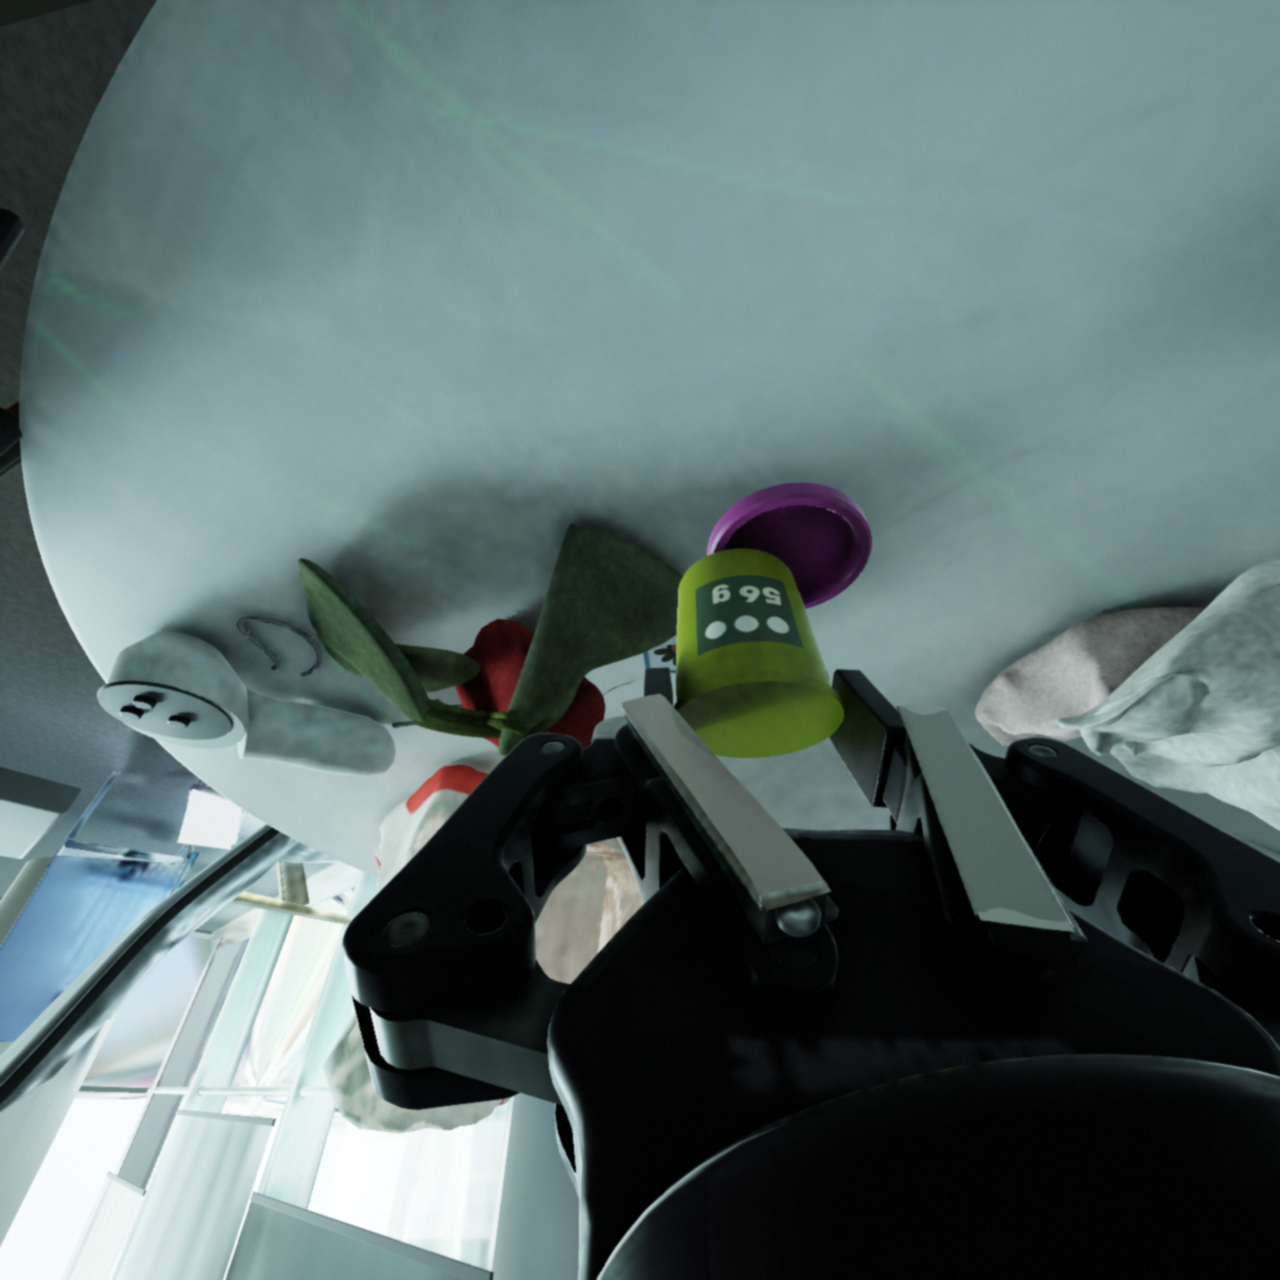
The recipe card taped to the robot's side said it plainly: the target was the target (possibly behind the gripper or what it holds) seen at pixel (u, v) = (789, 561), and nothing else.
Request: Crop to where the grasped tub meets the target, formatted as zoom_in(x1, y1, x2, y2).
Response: zoom_in(540, 430, 930, 820)
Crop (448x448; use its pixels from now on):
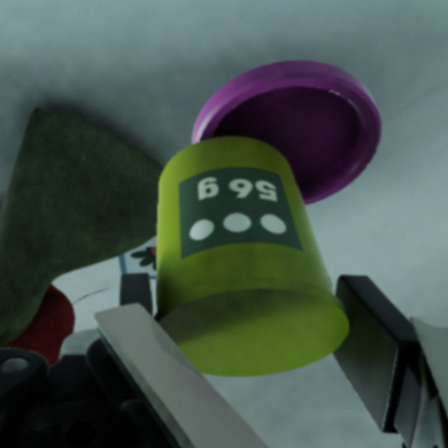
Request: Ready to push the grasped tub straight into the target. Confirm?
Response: No. Swing the grasped tub's rear end 4 degrees to the near side, pivoting on its leading end. Move the grasped tub 1.8 cm right and 0.5 cm to the near side. Then guide it straight in.
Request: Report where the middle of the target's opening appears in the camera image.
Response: (286, 150)
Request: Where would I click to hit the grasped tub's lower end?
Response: (224, 180)
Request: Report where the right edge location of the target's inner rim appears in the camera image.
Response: (368, 136)
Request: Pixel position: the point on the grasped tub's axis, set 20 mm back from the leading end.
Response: (230, 238)
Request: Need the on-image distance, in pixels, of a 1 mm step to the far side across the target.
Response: 2.6
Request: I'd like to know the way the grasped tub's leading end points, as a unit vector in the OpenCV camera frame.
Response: [0.01, -0.82, 0.57]
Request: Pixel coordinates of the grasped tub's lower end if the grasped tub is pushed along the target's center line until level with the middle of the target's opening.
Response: (223, 174)
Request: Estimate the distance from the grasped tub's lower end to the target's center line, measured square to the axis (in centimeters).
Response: 1.8 cm
